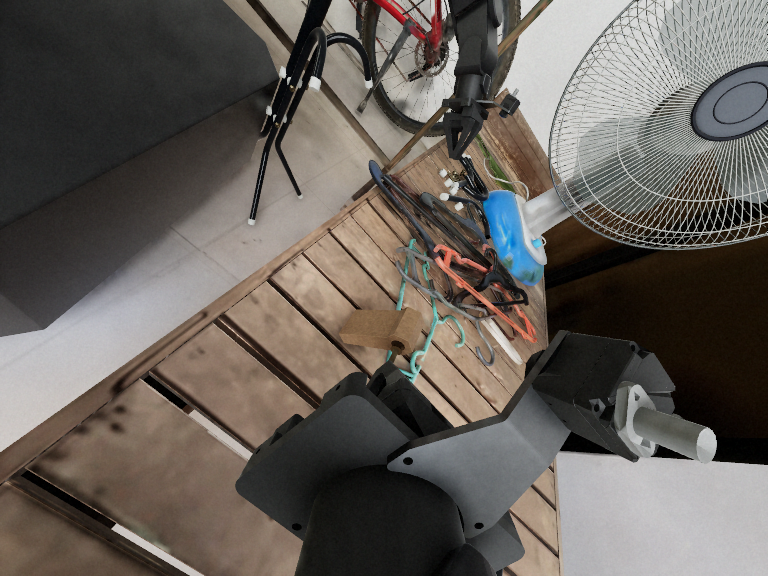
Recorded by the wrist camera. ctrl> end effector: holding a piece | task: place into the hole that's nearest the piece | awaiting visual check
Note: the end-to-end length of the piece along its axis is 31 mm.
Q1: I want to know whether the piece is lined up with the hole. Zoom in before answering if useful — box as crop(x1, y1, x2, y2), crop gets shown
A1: crop(350, 310, 450, 410)
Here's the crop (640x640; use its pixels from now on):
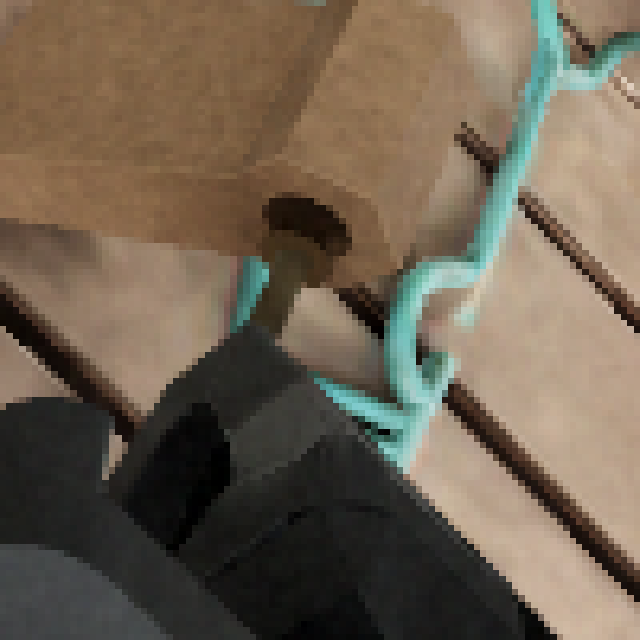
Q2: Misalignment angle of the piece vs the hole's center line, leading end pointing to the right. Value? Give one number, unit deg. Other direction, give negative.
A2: -0.1
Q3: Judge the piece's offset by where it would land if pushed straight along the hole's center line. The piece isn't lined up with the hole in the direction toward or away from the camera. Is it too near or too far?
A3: Too far
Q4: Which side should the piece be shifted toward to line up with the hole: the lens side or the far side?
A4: the lens side
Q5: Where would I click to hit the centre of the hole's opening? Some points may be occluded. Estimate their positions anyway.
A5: (307, 227)
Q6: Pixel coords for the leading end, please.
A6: (302, 243)
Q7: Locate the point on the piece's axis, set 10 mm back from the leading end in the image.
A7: (276, 299)
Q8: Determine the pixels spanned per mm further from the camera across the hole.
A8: 4.4
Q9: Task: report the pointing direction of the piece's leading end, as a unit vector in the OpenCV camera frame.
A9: [0.38, -0.54, 0.75]
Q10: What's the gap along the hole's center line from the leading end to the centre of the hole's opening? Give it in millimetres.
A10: 0 mm
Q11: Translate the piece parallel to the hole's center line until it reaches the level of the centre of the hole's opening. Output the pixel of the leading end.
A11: (304, 240)
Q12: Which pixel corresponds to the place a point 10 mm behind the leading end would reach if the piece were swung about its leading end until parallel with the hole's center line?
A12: (274, 303)
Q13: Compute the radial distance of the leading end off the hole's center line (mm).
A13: 3
